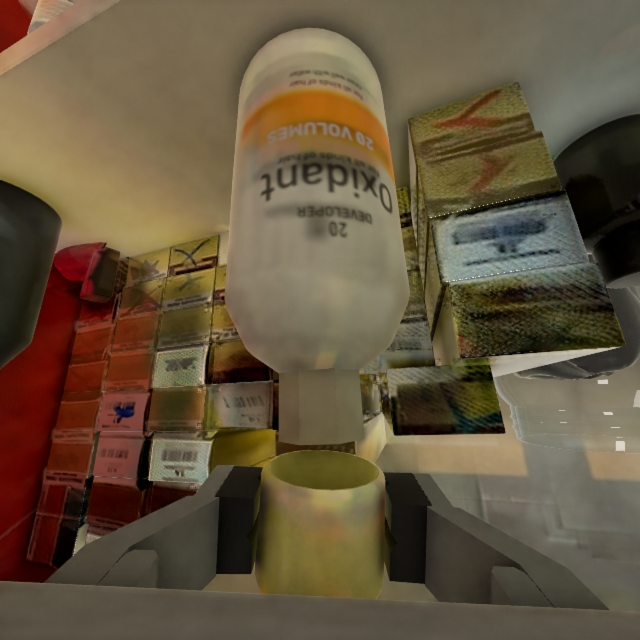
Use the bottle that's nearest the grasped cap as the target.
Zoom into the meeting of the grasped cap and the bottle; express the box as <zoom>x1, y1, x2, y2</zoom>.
<zoom>210, 420, 430, 640</zoom>
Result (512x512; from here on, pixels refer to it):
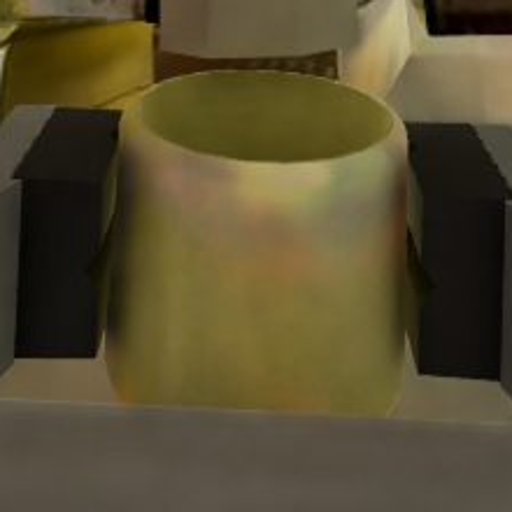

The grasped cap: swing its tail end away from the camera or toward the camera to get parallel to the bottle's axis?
toward

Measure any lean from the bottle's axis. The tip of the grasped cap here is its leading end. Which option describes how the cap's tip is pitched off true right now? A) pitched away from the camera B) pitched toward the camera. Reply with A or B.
B

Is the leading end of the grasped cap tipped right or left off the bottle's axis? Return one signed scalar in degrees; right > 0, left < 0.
5

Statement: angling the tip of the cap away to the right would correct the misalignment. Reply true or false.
false

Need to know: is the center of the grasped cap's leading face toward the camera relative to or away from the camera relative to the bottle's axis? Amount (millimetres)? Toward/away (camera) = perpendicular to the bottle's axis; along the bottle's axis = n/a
Unclear from this view: probably between 13 mm toward and 3 mm toward. A closer look or another angle would help.
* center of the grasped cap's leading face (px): x=263, y=107
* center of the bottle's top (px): x=261, y=41
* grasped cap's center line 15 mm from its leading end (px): x=258, y=246
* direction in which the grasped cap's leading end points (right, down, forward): [0.04, -0.98, 0.18]
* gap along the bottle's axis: 6 mm
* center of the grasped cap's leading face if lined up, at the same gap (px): x=263, y=88
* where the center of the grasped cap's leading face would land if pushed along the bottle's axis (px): x=261, y=54
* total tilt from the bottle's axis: 7 degrees
